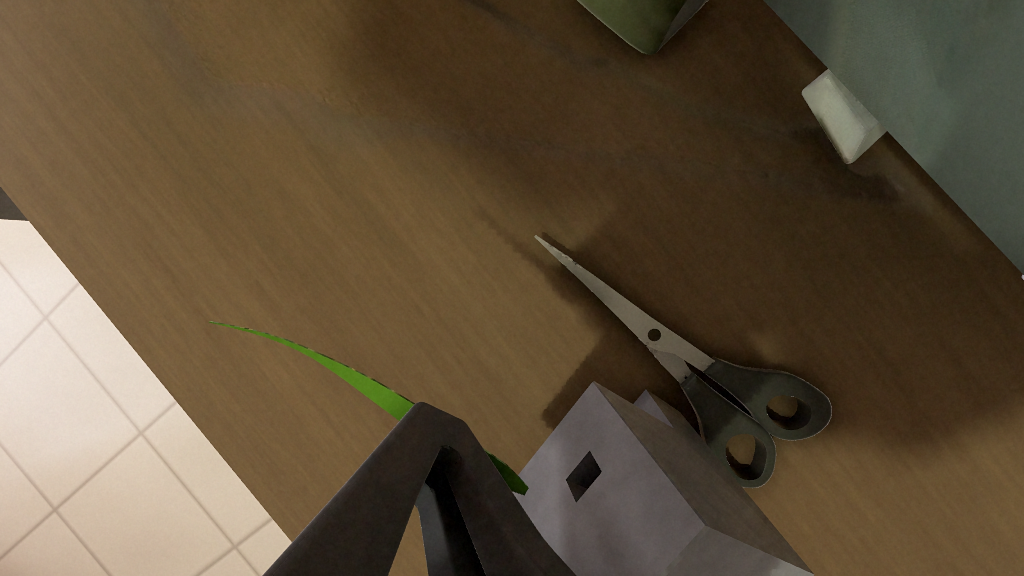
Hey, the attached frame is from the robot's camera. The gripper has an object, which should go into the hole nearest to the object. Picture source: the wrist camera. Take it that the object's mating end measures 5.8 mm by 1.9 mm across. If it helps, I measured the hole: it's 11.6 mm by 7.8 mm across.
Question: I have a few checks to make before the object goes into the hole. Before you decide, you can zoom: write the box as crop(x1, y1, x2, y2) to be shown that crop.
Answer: crop(470, 396, 650, 576)
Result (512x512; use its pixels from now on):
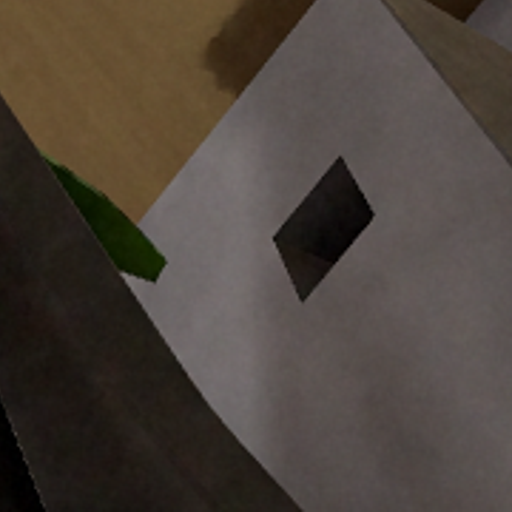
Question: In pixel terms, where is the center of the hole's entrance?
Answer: x=321, y=227
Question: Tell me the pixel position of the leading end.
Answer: x=158, y=267
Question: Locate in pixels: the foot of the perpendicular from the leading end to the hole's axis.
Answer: x=191, y=169
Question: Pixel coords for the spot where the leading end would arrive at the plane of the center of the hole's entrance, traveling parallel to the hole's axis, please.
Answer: x=295, y=320
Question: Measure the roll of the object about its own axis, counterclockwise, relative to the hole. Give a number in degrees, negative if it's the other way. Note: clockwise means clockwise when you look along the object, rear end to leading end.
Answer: 21
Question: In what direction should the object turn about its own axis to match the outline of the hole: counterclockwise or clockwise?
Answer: Clockwise
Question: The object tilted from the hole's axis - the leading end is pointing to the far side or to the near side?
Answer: Near side
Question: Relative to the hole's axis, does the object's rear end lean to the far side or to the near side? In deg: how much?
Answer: 14° to the far side
